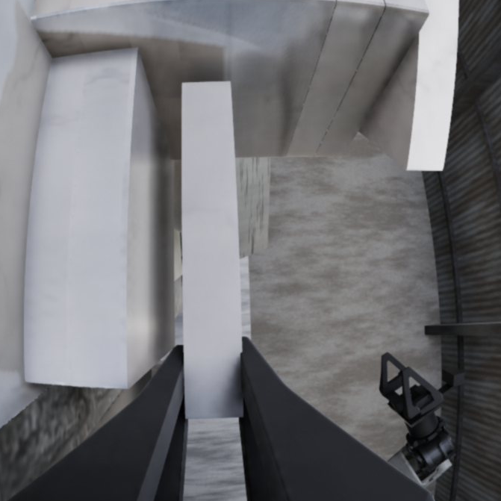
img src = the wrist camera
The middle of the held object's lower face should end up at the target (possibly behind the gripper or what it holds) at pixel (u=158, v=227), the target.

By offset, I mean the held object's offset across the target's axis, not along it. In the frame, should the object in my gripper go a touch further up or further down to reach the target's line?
up
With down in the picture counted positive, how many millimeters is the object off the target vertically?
11.2 mm
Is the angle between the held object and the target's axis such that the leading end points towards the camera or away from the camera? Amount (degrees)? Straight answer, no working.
towards, 1°
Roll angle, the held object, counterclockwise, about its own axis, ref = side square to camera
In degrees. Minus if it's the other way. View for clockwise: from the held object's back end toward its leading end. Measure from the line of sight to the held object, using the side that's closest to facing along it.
-8
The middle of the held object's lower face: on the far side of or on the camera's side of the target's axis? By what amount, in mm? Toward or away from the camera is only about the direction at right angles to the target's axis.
Unclear from this view: probably between 3.0 mm to the camera's side and 7.0 mm to the far side. A closer look or another angle would help.
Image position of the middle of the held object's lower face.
[192, 255]
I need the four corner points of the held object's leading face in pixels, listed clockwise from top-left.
[181, 69], [196, 177], [200, 365], [185, 419]
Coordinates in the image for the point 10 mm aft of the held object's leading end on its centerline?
[218, 254]
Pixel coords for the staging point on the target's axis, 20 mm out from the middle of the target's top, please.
[212, 225]
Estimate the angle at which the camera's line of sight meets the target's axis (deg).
81°
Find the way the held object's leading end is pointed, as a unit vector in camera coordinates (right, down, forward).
[-1.00, 0.03, 0.02]
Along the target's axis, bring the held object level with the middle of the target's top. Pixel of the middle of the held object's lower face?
[161, 256]
